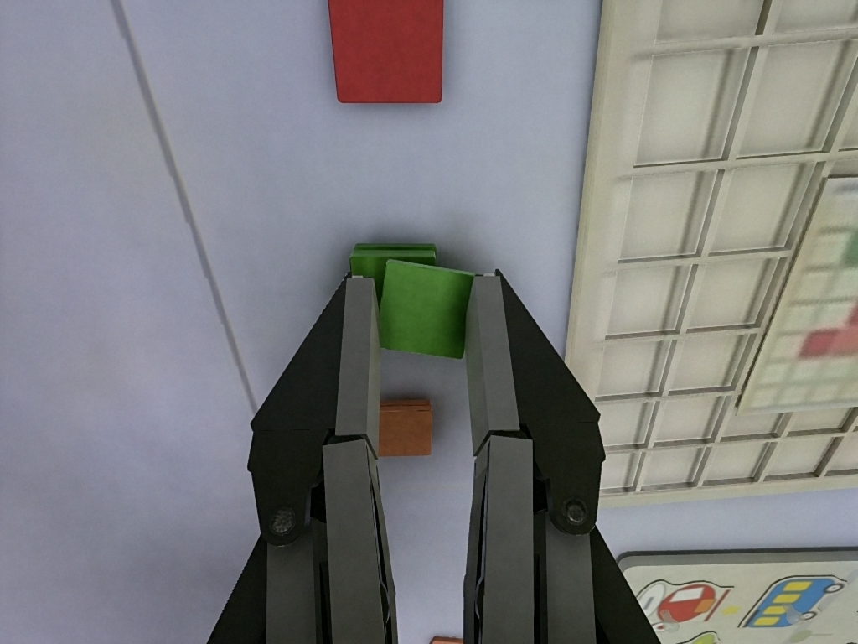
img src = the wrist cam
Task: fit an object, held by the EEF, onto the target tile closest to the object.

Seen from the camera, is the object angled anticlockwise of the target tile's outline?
No

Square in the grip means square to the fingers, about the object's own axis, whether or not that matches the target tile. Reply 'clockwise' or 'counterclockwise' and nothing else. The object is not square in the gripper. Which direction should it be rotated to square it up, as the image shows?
counterclockwise

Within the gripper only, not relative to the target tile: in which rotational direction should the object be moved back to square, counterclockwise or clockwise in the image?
Counterclockwise

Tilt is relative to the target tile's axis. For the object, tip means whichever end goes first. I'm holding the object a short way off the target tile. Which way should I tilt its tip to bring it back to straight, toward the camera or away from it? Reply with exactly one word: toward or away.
toward

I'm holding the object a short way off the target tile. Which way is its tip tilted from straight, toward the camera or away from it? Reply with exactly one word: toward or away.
away

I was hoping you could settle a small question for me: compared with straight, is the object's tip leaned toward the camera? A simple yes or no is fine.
No

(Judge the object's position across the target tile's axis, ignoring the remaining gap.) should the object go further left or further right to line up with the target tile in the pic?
further left

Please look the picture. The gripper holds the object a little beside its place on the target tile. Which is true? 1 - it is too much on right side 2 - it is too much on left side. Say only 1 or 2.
1

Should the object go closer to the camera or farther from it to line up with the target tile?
Farther
